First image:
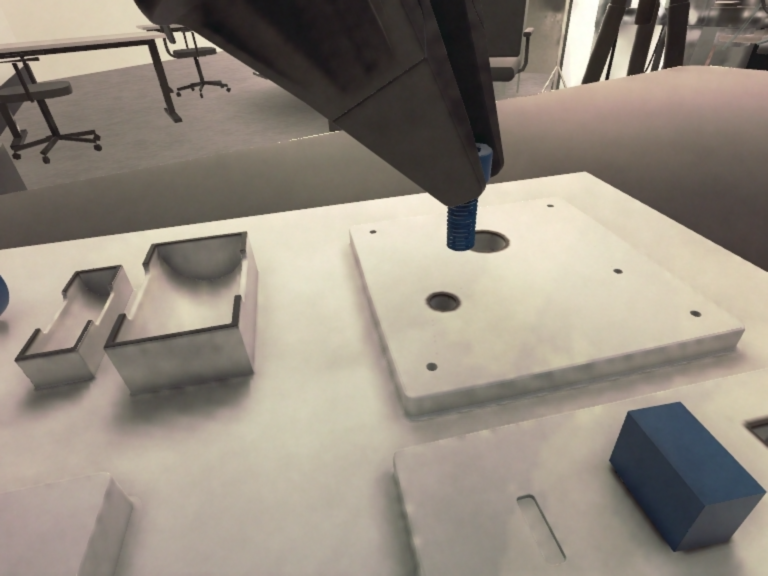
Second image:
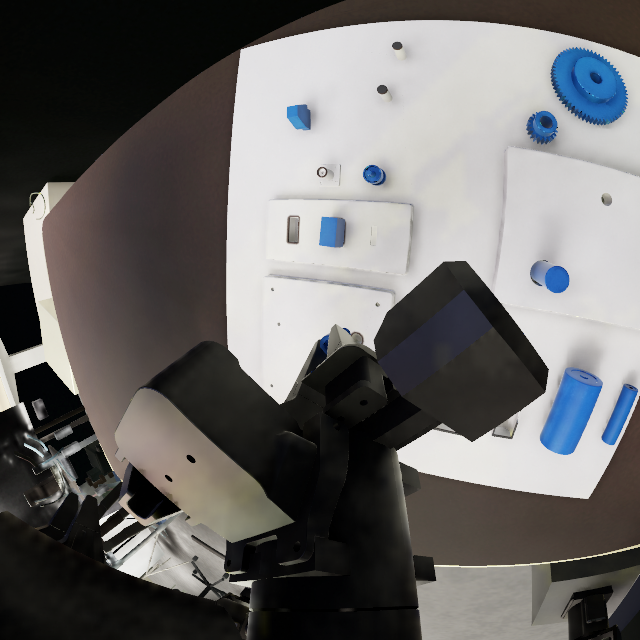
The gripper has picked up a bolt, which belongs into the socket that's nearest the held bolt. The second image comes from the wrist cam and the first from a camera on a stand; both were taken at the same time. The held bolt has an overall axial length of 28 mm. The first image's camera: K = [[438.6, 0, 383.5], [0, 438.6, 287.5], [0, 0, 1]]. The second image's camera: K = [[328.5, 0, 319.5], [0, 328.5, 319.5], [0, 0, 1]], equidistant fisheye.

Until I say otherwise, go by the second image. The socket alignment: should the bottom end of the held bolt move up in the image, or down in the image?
down
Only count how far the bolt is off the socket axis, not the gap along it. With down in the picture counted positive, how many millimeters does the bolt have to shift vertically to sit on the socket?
14.0 mm
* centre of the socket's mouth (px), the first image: (443, 301)
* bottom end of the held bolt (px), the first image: (460, 245)
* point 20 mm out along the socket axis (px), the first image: (444, 252)
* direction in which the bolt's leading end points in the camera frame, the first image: [0.04, 0.82, 0.58]
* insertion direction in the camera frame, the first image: [0.05, 0.83, 0.56]
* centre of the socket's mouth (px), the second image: (356, 339)
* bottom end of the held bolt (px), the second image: (345, 333)
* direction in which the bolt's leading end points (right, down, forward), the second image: [0.42, -0.22, 0.88]
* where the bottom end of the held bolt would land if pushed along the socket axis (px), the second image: (358, 322)
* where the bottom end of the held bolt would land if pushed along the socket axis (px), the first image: (456, 325)
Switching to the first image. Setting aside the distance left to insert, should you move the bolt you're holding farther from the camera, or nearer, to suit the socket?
Farther
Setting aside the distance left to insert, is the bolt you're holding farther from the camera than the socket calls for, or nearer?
Nearer
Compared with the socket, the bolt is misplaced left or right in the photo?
Right
